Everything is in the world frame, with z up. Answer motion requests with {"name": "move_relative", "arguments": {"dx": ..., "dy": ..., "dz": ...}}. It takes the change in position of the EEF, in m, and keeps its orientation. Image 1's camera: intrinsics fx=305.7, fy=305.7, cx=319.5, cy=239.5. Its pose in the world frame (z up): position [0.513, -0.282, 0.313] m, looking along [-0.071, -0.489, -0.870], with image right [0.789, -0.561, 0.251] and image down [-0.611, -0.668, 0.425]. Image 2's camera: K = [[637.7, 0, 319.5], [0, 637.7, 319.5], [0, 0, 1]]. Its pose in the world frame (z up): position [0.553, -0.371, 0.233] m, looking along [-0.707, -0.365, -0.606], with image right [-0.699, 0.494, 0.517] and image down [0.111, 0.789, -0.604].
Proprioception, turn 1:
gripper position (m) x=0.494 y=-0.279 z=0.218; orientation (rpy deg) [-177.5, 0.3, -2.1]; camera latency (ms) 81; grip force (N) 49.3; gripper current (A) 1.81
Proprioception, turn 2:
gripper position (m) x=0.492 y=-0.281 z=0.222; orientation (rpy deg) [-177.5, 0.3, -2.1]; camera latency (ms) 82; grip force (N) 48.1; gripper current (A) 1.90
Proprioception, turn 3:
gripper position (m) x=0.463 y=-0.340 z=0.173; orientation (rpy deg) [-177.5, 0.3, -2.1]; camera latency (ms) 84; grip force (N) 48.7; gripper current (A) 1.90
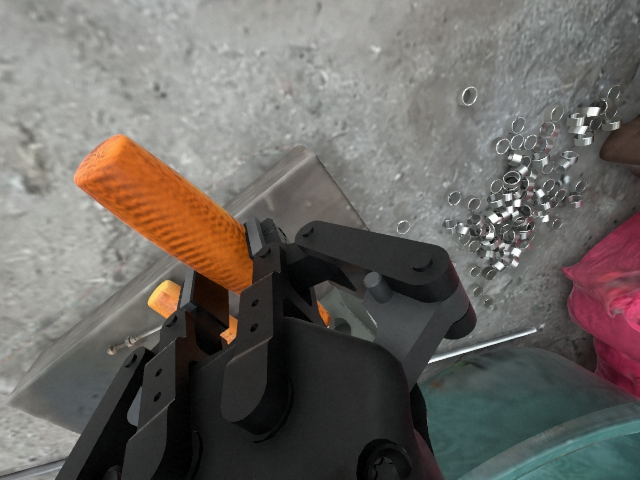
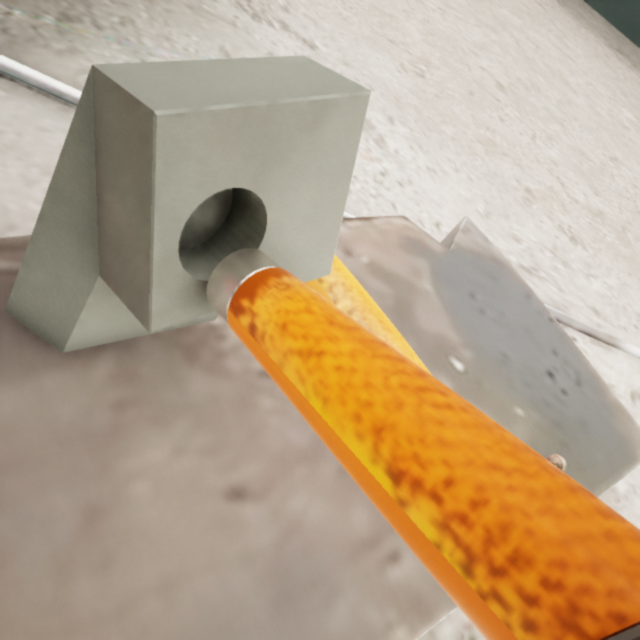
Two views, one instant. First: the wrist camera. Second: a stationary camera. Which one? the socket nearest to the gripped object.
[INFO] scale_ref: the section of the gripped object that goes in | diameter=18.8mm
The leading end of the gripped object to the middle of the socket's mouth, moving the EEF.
{"name": "move_relative", "arguments": {"dx": 0.004, "dy": -0.006, "dz": 0.008}}
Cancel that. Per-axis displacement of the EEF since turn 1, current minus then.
x=-0.031 y=-0.061 z=-0.045
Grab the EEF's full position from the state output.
x=0.463 y=-0.340 z=0.173
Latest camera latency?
84 ms
